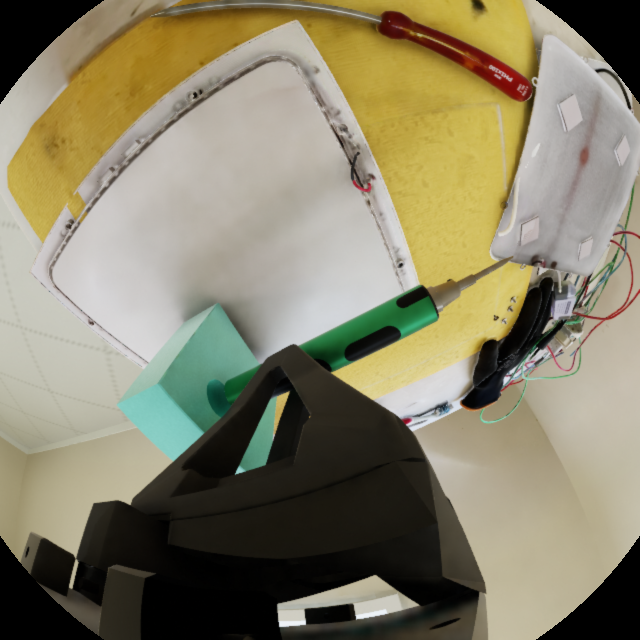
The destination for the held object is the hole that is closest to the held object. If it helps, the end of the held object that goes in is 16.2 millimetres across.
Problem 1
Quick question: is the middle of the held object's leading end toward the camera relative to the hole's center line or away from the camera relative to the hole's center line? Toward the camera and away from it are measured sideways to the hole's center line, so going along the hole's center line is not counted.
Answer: Away

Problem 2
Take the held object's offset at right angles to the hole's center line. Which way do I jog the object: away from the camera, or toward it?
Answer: toward

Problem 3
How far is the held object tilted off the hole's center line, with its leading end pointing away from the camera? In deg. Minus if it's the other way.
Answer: 6
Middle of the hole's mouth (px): x=220, y=398
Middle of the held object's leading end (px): x=234, y=395
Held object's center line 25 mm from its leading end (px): x=277, y=376
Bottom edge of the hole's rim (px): x=228, y=417
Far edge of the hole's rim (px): x=230, y=394
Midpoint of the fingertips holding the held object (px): x=294, y=368
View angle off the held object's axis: 54 degrees

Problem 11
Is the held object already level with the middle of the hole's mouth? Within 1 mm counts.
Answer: No
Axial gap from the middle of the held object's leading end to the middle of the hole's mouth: 4.7 mm
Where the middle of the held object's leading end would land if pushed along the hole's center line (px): x=227, y=398
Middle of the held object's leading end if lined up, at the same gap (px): x=228, y=395
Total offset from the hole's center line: 6.0 mm
